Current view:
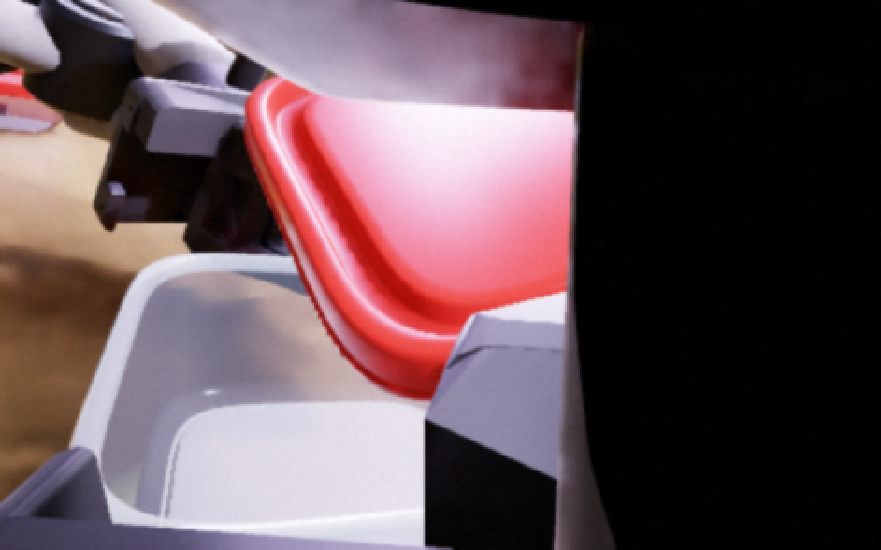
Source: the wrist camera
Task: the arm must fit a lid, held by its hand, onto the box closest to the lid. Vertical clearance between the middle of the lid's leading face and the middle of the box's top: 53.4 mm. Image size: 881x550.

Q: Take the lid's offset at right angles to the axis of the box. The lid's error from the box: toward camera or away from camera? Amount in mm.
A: Away from camera, 16 mm.
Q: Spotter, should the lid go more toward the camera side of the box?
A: Yes
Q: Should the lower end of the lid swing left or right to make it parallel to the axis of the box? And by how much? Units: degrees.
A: left, 11.9 degrees
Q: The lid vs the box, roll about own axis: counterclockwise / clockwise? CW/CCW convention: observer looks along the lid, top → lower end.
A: counterclockwise
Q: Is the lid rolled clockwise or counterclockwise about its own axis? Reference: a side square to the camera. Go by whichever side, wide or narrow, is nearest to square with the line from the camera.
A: counterclockwise
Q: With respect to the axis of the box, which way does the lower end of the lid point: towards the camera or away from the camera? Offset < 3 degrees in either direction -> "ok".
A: away
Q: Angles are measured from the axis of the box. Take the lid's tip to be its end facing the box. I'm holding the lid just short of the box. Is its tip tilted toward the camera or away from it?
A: Away from the camera.
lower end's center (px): (494, 166)
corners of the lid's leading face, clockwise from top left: (224, 101), (544, 47), (838, 250), (374, 449)
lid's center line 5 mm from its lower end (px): (494, 151)
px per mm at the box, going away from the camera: 1.6
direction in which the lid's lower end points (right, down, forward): [-0.06, 0.85, 0.52]
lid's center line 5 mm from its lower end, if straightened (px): (497, 150)
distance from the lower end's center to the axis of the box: 30 mm
